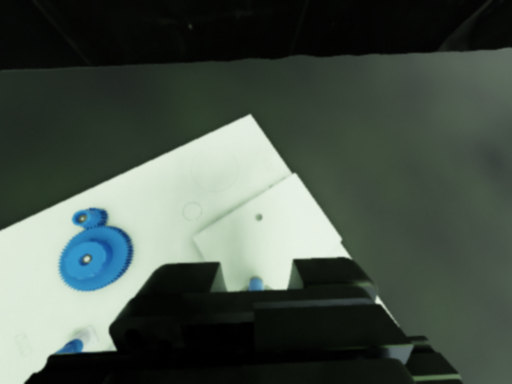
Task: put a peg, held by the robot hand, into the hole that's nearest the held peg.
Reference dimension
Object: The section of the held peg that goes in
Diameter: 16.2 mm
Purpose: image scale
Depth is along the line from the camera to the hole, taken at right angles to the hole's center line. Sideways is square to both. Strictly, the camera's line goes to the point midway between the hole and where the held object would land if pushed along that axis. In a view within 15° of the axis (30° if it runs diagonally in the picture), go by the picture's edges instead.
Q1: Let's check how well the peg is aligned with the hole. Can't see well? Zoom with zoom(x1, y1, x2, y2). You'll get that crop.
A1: zoom(210, 230, 310, 330)
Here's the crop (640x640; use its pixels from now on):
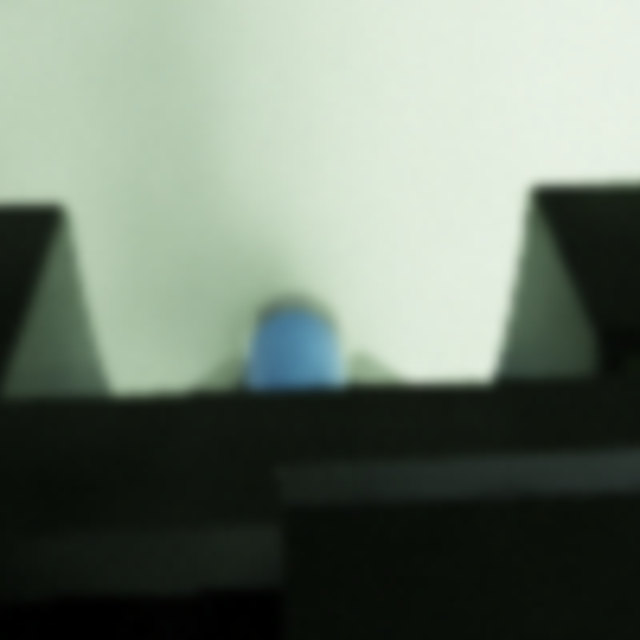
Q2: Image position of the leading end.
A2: [294, 359]
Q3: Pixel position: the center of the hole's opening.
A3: [293, 346]
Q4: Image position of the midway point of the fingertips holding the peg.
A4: [292, 383]
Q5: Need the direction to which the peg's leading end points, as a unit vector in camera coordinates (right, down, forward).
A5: [-0.01, 0.22, 0.98]
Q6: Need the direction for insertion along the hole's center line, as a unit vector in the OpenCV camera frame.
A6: [-0.15, 0.22, 0.96]
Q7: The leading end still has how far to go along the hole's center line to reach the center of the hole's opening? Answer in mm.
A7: Can't tell exactly at this size: roughly 0 to 17 mm. A closer look would help.
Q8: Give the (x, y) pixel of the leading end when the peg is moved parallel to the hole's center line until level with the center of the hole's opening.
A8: [290, 349]
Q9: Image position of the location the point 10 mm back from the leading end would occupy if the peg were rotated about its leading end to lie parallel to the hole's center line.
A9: [303, 383]
